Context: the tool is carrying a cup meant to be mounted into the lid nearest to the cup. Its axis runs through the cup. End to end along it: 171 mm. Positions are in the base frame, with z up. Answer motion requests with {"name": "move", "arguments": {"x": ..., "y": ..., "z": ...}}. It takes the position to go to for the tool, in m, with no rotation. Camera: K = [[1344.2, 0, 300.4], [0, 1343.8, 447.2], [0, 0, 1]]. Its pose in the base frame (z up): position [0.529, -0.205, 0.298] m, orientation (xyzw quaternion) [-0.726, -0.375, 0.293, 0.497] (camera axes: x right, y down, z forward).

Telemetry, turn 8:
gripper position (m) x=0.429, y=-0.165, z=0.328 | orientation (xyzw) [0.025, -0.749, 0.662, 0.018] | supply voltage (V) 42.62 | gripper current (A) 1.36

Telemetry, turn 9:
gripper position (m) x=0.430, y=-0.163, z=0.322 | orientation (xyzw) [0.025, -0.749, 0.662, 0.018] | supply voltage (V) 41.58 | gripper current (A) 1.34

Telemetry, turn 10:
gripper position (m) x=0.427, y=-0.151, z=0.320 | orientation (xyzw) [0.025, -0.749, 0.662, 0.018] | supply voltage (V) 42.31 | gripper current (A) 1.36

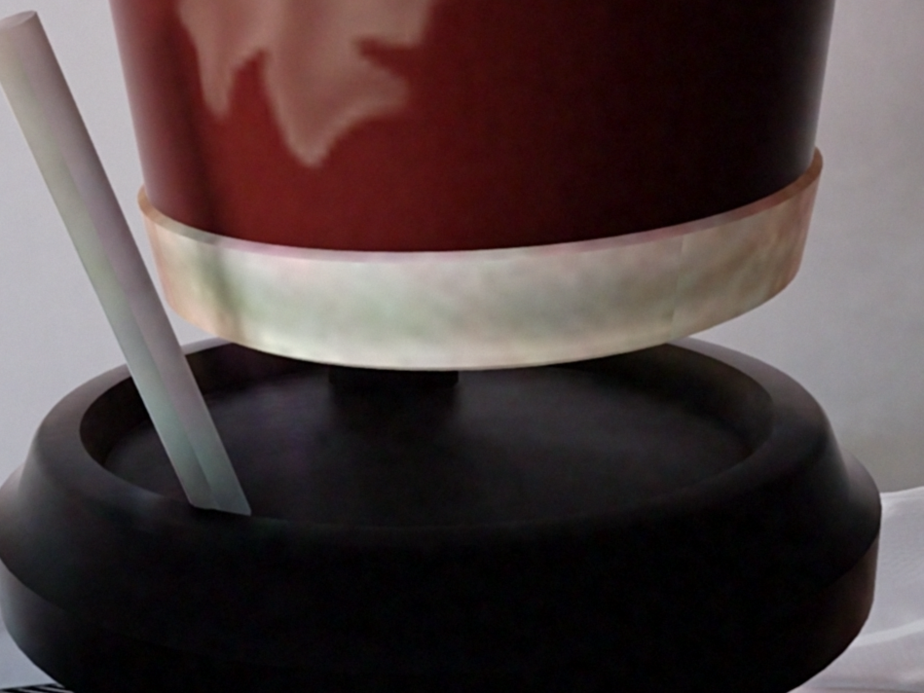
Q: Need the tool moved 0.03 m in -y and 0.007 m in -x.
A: {"name": "move", "arguments": {"x": 0.420, "y": -0.181, "z": 0.320}}

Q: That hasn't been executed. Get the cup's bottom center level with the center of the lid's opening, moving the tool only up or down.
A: {"name": "move", "arguments": {"x": 0.427, "y": -0.151, "z": 0.305}}

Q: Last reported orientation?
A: [0.025, -0.749, 0.662, 0.018]
